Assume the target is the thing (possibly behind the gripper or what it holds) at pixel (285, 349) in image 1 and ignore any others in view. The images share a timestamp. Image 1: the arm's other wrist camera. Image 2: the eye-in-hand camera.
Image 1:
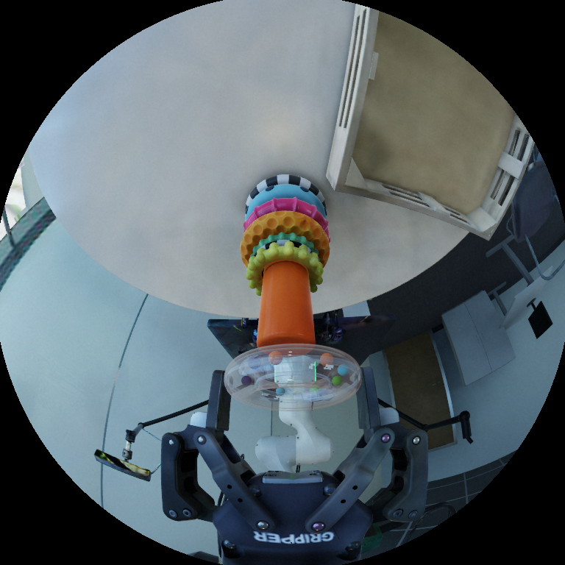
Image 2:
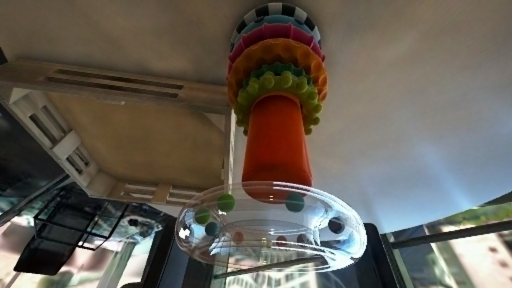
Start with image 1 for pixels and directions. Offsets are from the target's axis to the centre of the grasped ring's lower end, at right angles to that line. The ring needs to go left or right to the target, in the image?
Left
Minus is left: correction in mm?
-4.6 mm
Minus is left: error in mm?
4.6 mm
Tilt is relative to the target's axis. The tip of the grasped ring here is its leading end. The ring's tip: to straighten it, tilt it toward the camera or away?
Toward, by 6°.
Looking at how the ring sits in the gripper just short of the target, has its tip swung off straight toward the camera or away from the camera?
Its tip has swung 6° away from the camera.
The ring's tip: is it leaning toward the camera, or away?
away
